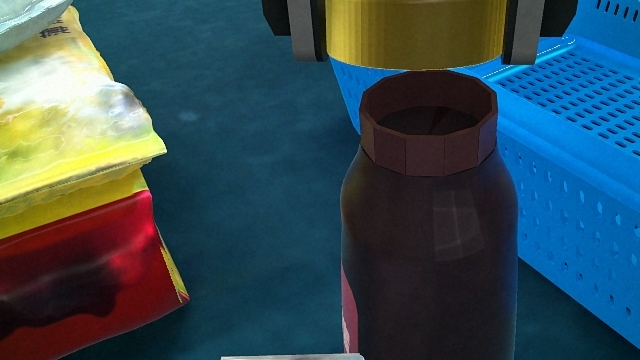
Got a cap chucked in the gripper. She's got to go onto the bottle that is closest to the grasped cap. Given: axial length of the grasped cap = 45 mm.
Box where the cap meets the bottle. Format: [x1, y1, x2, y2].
[280, 0, 600, 320]
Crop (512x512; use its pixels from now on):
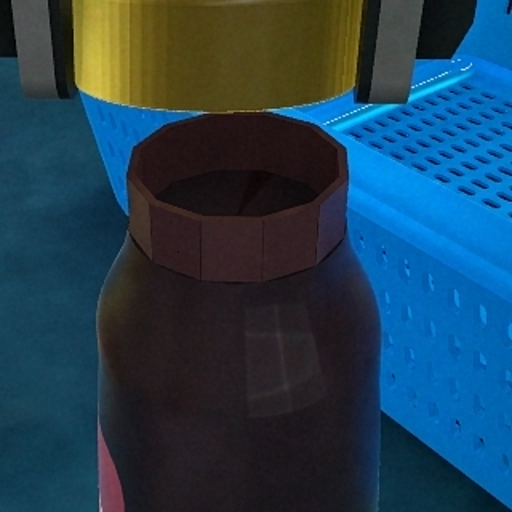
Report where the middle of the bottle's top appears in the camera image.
[236, 162]
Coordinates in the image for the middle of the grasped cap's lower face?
[212, 79]
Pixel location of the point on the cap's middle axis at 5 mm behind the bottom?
[214, 44]
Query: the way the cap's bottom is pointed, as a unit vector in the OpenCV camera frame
[0.03, 0.92, 0.40]
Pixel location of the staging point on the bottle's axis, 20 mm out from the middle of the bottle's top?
[237, 40]
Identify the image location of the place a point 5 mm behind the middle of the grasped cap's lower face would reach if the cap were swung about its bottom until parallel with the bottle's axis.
[212, 47]
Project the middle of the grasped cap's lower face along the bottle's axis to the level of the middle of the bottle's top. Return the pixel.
[213, 168]
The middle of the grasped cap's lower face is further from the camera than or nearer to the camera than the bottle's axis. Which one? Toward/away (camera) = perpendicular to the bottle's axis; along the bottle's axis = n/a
nearer
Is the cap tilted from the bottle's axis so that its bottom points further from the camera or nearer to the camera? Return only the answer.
nearer
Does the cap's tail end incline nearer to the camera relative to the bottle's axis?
no
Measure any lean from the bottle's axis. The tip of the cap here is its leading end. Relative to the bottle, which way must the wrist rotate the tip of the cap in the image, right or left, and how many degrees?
Right, 2 degrees
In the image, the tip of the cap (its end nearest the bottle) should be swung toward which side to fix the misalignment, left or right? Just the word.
right
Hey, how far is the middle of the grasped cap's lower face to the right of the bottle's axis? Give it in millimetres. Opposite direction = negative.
-3.5
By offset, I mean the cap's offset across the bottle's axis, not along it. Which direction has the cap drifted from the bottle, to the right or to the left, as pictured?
It has drifted to the left.
